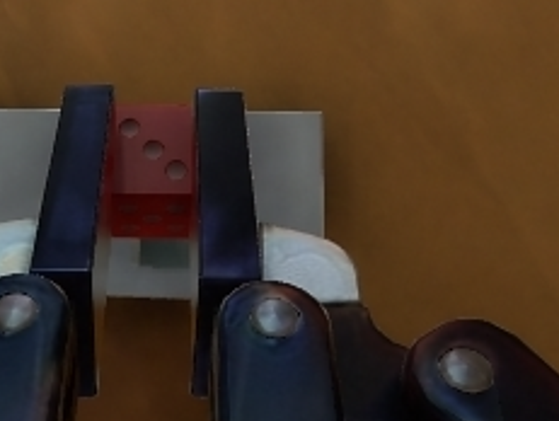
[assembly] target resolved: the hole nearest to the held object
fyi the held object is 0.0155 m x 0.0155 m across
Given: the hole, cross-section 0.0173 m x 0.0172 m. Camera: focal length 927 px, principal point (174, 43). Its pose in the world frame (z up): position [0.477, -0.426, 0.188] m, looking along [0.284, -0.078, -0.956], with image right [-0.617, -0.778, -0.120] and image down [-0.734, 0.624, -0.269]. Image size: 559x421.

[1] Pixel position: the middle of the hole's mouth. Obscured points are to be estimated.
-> (180, 218)
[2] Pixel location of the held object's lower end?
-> (153, 194)
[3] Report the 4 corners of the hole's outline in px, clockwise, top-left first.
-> (134, 169), (229, 171), (227, 269), (130, 266)
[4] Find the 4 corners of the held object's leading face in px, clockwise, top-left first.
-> (107, 150), (201, 151), (203, 240), (102, 239)
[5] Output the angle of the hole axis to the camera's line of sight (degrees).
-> 8°
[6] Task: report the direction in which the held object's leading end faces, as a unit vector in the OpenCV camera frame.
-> [-0.01, 0.57, 0.82]
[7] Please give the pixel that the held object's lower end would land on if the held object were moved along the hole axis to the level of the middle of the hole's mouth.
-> (169, 207)
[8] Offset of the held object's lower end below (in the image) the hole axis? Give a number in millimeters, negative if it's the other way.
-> -2.1
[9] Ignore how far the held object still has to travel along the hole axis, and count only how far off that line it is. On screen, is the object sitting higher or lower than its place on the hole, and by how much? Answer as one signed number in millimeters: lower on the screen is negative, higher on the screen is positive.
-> +2.1 mm
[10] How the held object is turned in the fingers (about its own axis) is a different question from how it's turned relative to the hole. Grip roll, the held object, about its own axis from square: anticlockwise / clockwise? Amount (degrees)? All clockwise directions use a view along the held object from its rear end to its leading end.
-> anticlockwise, 1°
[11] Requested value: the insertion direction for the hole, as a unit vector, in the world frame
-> [0.00, 0.00, -1.00]
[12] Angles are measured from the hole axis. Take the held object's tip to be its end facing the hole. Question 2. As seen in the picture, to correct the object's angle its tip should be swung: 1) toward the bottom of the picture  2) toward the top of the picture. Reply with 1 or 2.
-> 2
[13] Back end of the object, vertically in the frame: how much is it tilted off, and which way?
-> 19°, up
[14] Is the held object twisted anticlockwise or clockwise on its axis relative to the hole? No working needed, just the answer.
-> anticlockwise
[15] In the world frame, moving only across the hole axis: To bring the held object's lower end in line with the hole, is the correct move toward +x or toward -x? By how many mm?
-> -x, 2.8 mm
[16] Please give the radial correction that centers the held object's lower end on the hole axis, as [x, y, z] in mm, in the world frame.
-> [-2.8, -0.2, 0.0]
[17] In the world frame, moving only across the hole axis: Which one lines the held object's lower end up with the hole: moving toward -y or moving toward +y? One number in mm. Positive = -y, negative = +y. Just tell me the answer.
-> +0.2
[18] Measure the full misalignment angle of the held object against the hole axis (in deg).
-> 20°
